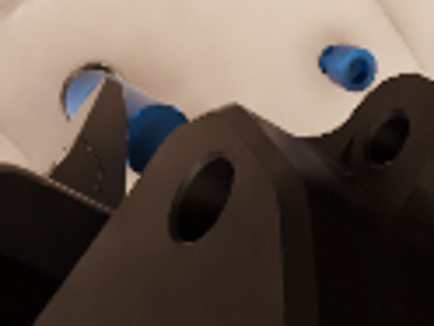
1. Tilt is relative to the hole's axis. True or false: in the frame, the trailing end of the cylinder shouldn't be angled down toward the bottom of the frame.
False
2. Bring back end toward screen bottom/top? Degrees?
Toward screen bottom, 5°
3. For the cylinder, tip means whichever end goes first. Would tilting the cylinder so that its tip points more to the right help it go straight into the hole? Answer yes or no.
yes
